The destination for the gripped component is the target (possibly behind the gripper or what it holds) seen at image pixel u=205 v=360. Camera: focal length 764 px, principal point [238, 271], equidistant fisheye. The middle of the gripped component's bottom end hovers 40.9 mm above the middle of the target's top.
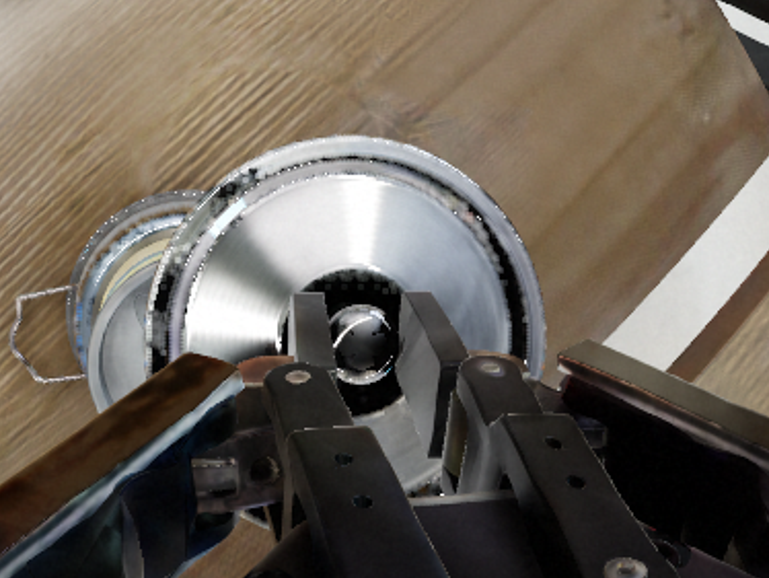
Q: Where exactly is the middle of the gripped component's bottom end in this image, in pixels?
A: [351, 341]
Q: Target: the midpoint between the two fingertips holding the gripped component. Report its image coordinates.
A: [359, 325]
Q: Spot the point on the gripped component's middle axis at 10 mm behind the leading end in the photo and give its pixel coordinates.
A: [359, 343]
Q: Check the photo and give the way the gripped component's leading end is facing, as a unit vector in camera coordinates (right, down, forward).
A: [-0.03, 0.03, 1.00]
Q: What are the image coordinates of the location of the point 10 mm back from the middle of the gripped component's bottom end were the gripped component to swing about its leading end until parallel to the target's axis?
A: [363, 351]
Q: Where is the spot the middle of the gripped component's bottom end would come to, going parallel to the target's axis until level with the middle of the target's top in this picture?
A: [313, 308]
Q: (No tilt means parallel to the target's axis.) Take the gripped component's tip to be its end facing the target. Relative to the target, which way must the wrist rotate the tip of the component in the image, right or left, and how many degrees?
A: Left, 5 degrees
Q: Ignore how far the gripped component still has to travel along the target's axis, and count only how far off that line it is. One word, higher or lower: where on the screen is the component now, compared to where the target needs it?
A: higher
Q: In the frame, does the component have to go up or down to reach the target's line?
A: It has to go down in the frame.
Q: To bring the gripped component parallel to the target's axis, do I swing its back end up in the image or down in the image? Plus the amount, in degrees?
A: 10° down
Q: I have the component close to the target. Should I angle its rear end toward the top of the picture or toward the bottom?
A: Bottom
